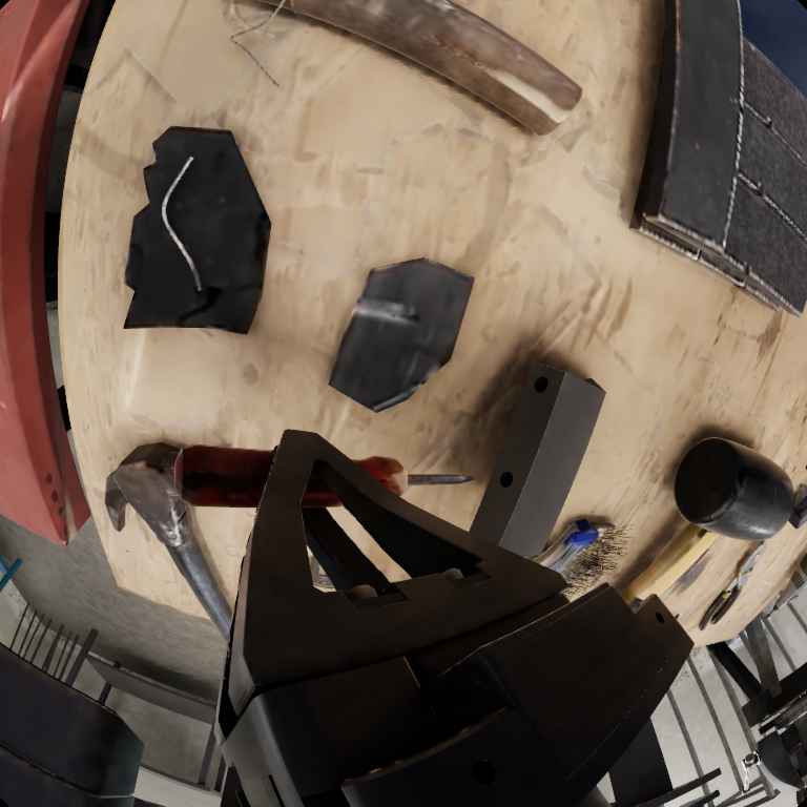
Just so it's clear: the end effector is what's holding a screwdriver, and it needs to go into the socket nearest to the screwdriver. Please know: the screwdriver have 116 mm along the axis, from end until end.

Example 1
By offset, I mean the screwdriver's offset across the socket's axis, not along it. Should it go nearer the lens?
Yes
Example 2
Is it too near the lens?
No
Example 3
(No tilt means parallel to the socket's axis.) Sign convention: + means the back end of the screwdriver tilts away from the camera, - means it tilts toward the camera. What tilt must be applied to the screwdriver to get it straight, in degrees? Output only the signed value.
+2
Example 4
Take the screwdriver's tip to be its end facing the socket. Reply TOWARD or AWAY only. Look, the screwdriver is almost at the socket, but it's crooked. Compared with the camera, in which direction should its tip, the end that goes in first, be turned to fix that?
TOWARD
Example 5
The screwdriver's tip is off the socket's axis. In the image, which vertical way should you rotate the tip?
Down
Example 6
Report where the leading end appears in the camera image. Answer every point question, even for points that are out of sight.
[472, 478]
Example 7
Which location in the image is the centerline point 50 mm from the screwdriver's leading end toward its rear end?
[375, 480]
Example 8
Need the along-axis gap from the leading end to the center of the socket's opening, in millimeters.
14 mm
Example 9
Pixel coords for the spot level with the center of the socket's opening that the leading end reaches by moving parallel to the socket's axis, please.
[493, 480]
